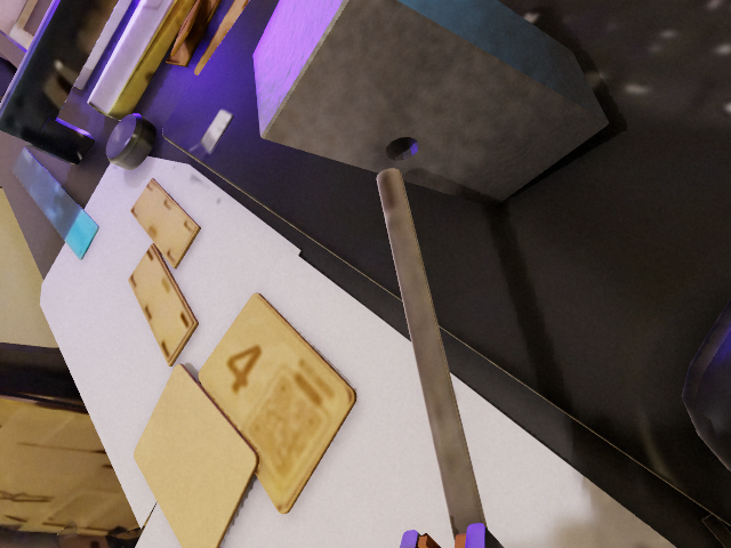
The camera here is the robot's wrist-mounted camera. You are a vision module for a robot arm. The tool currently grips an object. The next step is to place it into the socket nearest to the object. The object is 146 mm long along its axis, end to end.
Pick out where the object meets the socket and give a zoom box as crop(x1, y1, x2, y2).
crop(300, 90, 500, 290)
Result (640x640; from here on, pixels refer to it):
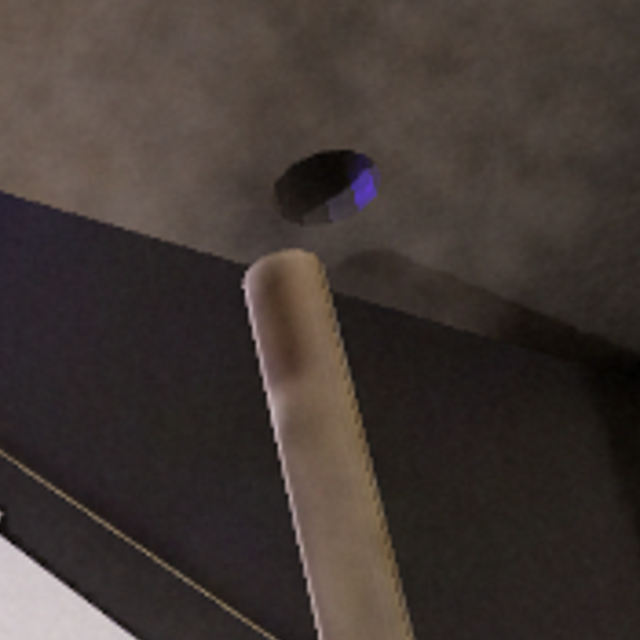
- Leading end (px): (283, 275)
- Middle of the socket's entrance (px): (326, 189)
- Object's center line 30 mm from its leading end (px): (345, 548)
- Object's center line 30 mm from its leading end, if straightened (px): (346, 545)
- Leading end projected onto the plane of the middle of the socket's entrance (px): (274, 235)
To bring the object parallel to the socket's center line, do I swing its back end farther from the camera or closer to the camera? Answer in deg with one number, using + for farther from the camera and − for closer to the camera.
-1
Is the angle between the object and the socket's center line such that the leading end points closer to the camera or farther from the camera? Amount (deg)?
Closer, 1°
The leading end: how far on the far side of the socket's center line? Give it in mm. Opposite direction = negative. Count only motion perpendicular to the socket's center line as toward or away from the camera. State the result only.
4.8
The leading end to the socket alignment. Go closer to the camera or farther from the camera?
Closer
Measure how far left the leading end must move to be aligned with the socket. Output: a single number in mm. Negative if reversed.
-6.0
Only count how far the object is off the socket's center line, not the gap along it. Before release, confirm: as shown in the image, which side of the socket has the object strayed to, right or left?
Left
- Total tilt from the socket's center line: 1°
